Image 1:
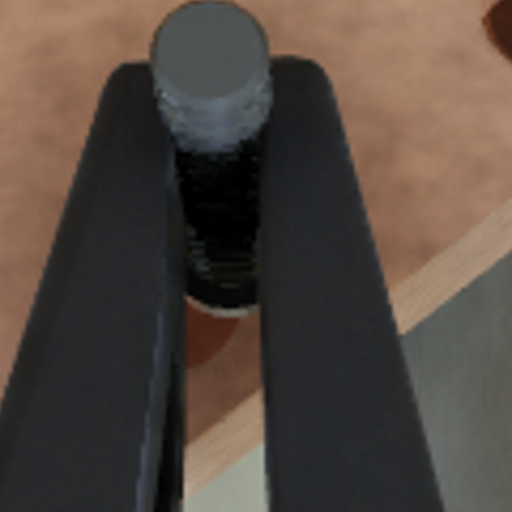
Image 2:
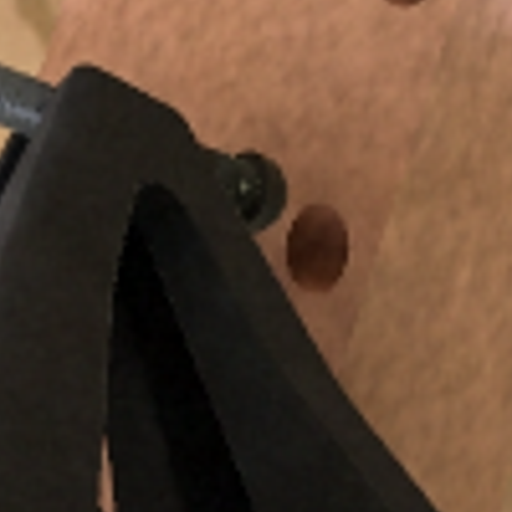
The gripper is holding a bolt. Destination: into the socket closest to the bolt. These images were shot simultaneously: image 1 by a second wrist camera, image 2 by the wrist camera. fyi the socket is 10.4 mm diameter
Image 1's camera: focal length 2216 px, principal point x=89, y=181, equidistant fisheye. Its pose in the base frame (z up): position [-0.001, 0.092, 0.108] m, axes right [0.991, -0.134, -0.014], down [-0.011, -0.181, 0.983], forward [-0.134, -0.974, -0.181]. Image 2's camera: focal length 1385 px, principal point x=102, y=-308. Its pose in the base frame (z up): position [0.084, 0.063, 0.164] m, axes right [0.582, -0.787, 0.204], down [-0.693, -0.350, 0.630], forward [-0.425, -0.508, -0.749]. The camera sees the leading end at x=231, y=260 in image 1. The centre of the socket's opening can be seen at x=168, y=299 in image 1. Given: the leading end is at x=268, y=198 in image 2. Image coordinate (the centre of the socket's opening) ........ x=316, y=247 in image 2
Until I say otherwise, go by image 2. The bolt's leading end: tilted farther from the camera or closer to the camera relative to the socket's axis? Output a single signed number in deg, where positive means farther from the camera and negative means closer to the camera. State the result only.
-1.7

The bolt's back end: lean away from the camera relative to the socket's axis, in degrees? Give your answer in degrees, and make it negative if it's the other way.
1.7

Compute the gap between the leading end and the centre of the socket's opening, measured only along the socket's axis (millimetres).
12.2

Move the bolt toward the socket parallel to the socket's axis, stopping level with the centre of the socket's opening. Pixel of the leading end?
x=343, y=215

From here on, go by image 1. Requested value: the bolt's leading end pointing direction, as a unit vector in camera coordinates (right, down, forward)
[0.09, 0.28, 0.96]

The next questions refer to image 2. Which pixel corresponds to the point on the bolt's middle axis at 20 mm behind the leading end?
x=132, y=146

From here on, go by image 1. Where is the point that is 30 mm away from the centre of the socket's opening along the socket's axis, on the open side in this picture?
x=117, y=234

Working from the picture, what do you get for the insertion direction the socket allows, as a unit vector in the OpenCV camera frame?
[0.13, 0.18, 0.97]

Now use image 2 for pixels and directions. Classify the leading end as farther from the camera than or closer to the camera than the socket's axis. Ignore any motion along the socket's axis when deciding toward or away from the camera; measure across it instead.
closer

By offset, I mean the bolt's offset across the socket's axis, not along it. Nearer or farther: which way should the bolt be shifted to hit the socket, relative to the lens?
Farther

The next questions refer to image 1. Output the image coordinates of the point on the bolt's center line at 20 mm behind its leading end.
x=222, y=174

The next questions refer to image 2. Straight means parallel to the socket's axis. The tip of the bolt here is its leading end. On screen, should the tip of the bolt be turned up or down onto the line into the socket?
up

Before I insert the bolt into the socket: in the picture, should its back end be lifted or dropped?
Dropped

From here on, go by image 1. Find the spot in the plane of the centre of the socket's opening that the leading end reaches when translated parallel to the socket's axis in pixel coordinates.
x=243, y=285

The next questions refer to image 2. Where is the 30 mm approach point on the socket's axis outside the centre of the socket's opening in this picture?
x=120, y=207
